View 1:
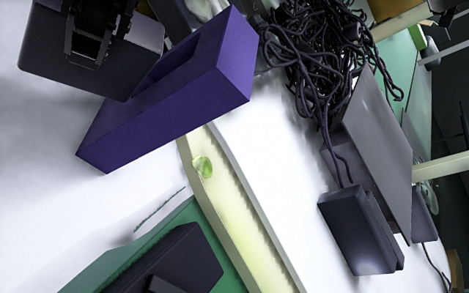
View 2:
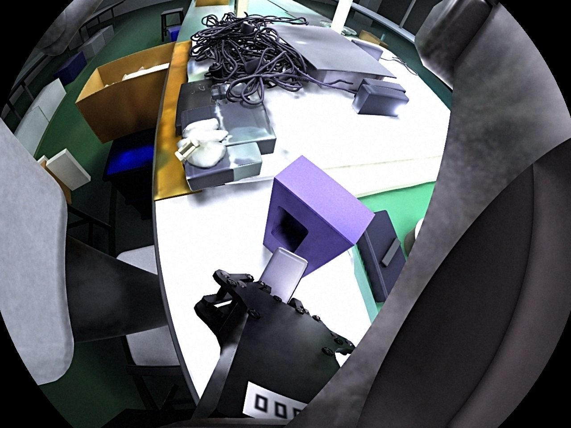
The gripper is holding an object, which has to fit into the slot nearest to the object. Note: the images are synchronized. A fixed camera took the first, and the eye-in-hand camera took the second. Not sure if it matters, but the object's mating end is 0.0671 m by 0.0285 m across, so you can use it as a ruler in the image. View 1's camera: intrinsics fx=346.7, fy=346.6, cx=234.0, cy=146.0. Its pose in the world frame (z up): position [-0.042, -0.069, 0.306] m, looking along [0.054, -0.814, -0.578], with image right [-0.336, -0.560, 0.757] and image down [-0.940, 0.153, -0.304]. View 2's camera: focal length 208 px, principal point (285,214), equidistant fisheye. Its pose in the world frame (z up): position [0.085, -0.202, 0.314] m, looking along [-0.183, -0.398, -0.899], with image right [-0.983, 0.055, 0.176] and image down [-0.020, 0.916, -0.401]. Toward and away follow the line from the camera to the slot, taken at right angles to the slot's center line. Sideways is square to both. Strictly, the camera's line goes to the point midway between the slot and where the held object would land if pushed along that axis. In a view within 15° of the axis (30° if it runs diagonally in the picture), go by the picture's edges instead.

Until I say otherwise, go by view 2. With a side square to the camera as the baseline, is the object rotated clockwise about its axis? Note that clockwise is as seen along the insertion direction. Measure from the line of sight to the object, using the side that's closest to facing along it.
Yes
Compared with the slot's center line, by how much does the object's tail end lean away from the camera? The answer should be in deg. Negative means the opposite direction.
13
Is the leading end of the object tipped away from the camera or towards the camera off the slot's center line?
Towards
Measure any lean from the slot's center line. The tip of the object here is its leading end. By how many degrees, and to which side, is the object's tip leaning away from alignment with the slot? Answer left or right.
16 degrees, left
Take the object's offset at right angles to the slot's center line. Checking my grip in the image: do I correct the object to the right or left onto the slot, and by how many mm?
Left, 16.3 mm
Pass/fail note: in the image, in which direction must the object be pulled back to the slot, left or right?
Left
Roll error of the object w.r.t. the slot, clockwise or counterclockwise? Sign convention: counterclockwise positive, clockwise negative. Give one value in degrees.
-3
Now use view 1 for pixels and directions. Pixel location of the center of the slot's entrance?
(164,66)
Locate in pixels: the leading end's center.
(145,67)
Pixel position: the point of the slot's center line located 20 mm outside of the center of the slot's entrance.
(144,48)
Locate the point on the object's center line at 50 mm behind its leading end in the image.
(70,38)
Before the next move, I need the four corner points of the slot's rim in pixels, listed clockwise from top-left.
(141,74), (202,30), (192,57), (129,100)
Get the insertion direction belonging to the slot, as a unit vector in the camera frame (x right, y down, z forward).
[0.63, 0.55, 0.54]
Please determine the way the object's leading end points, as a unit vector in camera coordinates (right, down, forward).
[0.81, 0.25, 0.53]
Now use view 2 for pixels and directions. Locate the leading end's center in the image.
(290,254)
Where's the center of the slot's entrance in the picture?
(286,232)
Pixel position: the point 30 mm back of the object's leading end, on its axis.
(275,283)
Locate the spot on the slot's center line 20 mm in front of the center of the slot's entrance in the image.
(272,247)
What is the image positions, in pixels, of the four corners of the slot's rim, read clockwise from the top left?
(278,204), (309,231), (292,254), (270,234)
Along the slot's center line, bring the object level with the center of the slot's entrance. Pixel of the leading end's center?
(300,244)
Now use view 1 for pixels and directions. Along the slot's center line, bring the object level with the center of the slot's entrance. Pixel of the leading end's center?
(159,80)
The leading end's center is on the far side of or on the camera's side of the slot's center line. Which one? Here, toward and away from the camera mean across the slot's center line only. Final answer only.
Camera's side
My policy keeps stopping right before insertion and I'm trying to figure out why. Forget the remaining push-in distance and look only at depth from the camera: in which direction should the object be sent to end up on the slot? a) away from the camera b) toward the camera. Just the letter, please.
a
